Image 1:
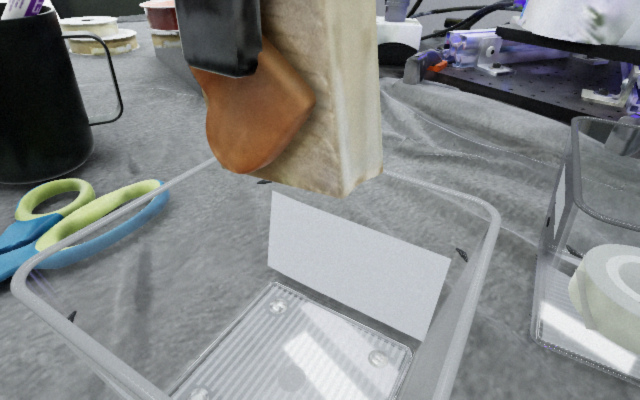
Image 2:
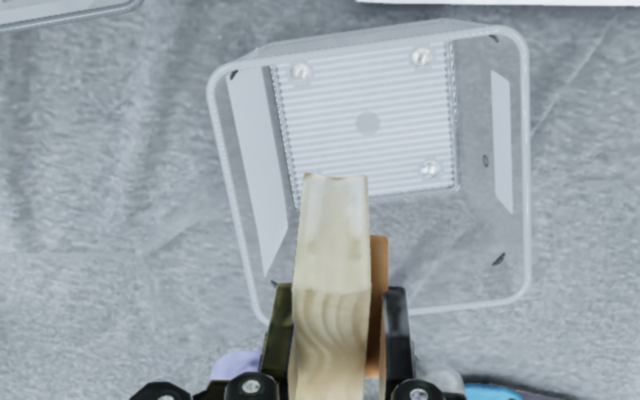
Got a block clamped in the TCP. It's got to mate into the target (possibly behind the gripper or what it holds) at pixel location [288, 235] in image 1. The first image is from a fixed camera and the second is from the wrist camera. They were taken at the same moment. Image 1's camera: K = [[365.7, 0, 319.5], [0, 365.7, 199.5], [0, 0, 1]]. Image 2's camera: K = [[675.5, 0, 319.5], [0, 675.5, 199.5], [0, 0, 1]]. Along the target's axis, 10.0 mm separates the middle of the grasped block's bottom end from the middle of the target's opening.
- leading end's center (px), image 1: x=296, y=171
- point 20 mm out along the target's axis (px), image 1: x=287, y=173
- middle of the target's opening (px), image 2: x=378, y=193
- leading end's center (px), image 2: x=333, y=235
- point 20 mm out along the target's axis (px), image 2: x=382, y=220
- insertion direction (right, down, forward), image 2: [0.01, -0.42, 0.91]
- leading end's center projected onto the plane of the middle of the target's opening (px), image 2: x=333, y=221
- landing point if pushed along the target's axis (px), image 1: x=296, y=198

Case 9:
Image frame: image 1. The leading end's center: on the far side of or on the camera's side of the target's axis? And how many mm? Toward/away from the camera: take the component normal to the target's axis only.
far side, 18.2 mm

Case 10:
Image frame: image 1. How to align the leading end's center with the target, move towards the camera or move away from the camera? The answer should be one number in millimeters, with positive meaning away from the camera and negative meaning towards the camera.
-18.2

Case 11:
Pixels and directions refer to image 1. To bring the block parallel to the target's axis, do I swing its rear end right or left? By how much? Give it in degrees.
right, 8 deg

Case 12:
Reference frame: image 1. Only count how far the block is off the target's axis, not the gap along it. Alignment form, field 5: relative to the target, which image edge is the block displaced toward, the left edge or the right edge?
Right edge

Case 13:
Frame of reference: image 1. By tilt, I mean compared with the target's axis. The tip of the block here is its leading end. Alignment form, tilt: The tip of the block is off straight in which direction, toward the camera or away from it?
The tip is off straight by 9° toward the camera.

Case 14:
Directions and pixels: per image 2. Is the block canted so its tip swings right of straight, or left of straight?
Right

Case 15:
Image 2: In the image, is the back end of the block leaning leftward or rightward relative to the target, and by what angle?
Leftward, 3°
